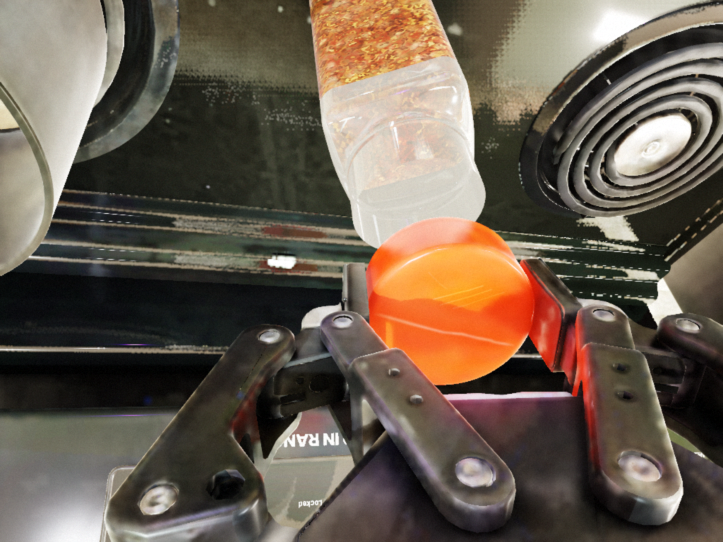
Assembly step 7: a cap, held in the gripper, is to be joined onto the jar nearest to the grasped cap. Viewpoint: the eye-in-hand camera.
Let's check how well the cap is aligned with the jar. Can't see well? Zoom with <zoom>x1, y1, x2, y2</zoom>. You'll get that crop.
<zoom>330, 100, 630, 400</zoom>
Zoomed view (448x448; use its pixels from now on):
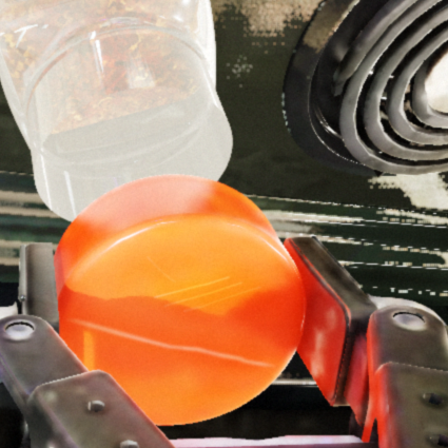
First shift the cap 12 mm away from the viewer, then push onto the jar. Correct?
Not yet. That move goes the wrong way. Swing the cap's back end 24° away from the viewer, pivoting on its leading end. Shift the cap 12 mm toward the viewer. Then guide it straight on.
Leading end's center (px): [163, 279]
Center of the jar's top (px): [133, 166]
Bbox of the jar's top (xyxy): [34, 87, 232, 229]
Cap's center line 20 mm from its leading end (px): [179, 327]
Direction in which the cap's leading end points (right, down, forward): [-0.03, -0.49, 0.87]
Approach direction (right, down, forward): [-0.11, -0.80, 0.59]
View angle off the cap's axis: 33°
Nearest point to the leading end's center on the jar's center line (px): [155, 252]
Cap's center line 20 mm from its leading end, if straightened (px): [182, 352]
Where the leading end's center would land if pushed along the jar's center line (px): [141, 195]
